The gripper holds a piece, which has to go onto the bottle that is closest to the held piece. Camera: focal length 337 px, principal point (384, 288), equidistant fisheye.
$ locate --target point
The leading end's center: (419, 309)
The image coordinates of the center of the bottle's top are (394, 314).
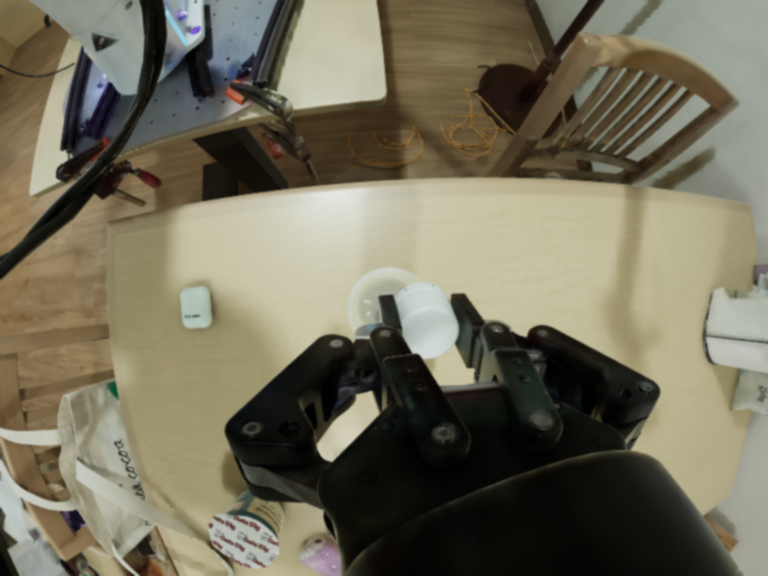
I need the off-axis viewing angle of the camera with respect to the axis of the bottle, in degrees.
5°

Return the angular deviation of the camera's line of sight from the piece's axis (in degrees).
31°

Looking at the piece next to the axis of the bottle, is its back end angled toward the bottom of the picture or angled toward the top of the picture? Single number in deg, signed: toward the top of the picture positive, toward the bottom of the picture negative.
-26

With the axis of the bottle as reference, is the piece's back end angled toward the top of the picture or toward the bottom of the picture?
Down

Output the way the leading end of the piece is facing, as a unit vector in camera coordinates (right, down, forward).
[-0.07, -0.43, 0.90]

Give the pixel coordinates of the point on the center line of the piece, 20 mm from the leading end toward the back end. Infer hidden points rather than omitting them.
(426, 329)

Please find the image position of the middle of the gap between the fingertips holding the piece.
(421, 311)

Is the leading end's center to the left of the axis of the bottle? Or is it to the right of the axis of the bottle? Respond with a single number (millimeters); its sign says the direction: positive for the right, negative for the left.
11.4

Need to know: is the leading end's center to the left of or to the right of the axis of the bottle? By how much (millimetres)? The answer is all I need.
Right, 11.4 mm

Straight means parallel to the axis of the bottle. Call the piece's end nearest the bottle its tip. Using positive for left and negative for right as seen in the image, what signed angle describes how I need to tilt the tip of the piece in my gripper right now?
-3°

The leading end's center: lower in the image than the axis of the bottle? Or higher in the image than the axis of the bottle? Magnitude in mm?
Higher, 4.1 mm

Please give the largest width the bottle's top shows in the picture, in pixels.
42 px

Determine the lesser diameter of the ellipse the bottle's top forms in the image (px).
41 px

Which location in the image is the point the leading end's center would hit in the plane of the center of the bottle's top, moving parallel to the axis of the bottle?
(413, 307)

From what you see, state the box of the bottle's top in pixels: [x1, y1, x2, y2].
[374, 293, 415, 334]
